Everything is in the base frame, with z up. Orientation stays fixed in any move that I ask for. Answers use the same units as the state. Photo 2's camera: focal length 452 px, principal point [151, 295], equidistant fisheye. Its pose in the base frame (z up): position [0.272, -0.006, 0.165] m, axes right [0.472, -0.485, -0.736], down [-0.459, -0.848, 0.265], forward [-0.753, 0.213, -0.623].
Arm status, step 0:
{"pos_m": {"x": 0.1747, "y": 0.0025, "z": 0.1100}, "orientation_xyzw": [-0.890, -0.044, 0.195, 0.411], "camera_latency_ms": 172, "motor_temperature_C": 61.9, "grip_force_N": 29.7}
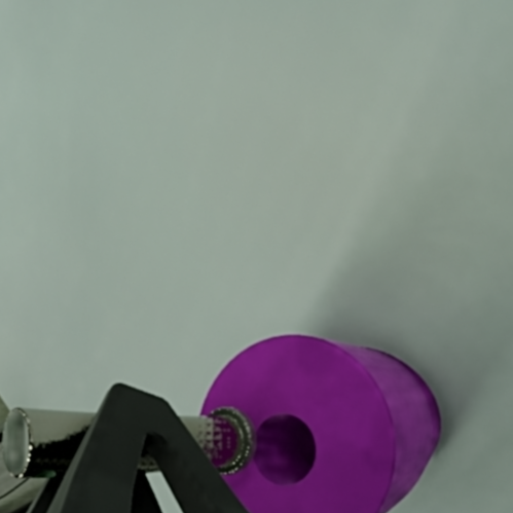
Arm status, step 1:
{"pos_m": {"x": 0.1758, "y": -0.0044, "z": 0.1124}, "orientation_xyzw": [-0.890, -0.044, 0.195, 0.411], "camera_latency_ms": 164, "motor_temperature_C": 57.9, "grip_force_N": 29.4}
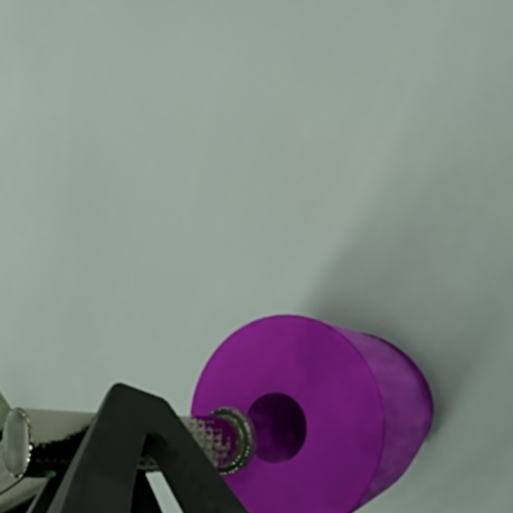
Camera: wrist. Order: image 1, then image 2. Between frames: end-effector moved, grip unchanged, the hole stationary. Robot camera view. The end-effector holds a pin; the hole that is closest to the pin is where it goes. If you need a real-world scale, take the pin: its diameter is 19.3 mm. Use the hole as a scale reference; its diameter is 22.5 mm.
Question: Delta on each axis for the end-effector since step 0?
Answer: {"x": 0.0011, "y": -0.0069, "z": 0.0024}
